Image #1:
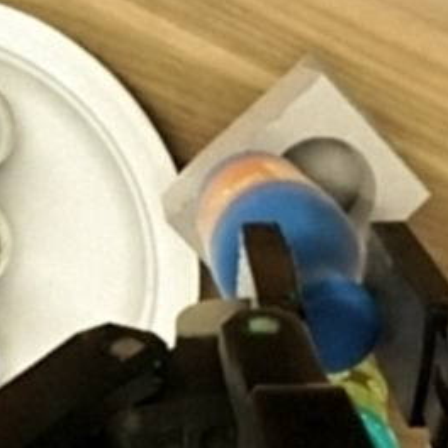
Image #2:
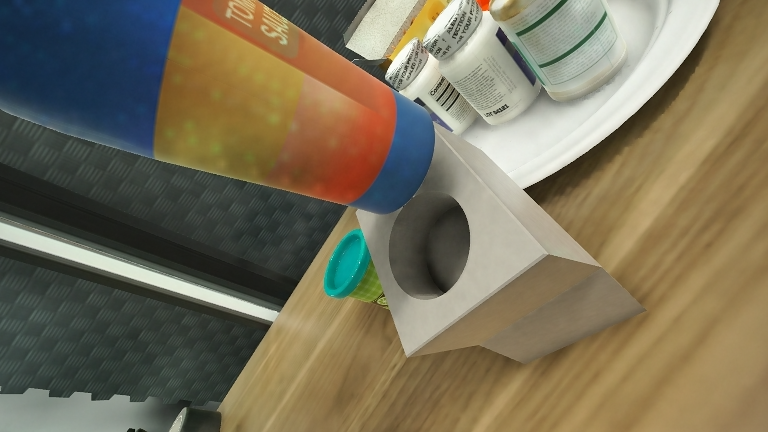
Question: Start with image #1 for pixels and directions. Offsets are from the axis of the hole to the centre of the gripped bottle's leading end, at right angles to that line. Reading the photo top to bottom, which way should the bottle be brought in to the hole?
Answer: Toward the top
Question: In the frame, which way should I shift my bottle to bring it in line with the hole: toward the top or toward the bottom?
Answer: top
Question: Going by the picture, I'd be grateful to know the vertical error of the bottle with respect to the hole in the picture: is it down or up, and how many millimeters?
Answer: Down, 0.9 mm
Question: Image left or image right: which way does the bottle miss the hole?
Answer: Image left
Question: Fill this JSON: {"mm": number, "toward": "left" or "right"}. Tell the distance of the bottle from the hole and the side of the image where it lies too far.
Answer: {"mm": 22.3, "toward": "left"}
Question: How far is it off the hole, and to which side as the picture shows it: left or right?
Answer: 22.3 mm to the left
